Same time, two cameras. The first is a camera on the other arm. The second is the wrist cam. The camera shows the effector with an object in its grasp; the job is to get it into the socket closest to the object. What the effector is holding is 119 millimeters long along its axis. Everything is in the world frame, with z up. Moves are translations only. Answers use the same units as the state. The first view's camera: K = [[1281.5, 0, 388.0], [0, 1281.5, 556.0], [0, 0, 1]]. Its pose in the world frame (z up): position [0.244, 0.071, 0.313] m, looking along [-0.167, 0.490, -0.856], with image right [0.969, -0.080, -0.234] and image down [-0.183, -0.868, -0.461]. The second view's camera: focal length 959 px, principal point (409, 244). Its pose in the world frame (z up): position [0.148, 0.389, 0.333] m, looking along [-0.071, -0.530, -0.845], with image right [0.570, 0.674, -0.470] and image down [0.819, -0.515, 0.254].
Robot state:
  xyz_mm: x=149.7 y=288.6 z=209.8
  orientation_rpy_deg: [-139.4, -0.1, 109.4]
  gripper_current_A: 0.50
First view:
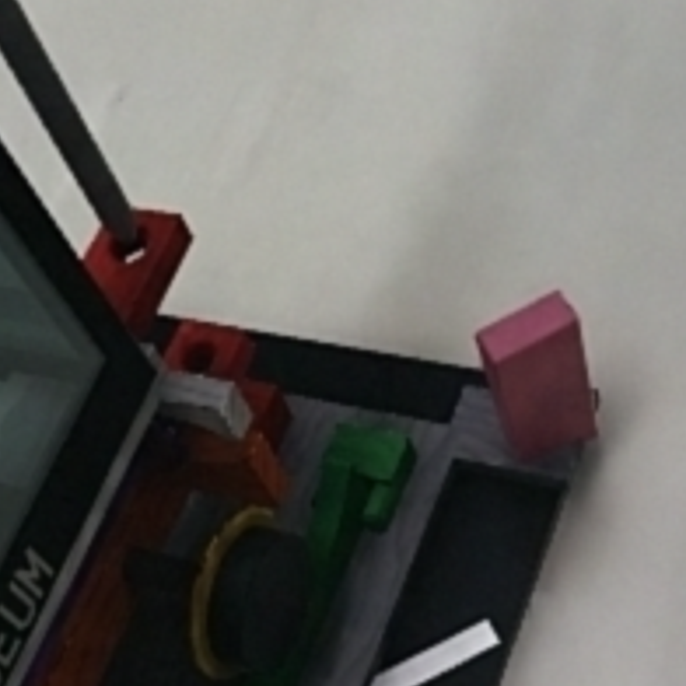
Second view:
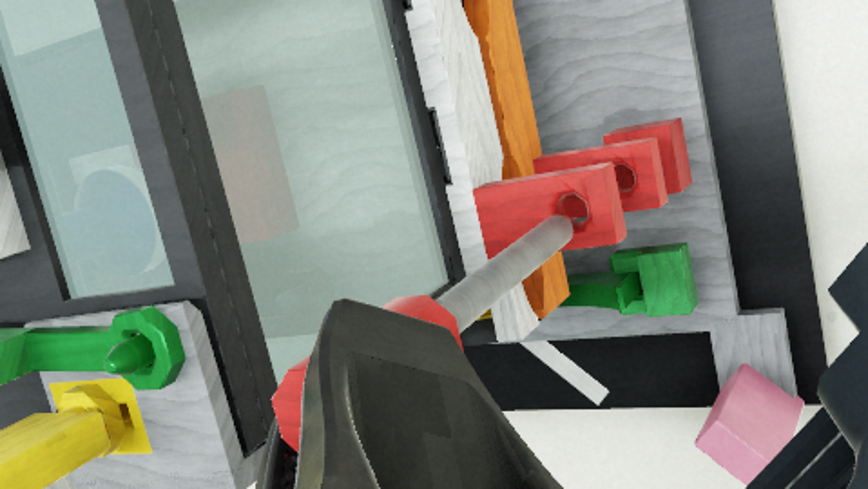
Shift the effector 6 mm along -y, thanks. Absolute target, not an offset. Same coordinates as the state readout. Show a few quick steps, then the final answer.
Now at x=149.7 y=288.6 z=209.8
Move by x=0.0 y=-6.0 z=0.0
x: 149.7 + 0.0 = 149.7
y: 288.6 - 6.0 = 282.6
z: 209.8 + 0.0 = 209.8
Final answer: x=149.7 y=282.6 z=209.8
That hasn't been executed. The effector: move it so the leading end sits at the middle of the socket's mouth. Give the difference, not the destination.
x=-1.9 y=1.5 z=-2.9
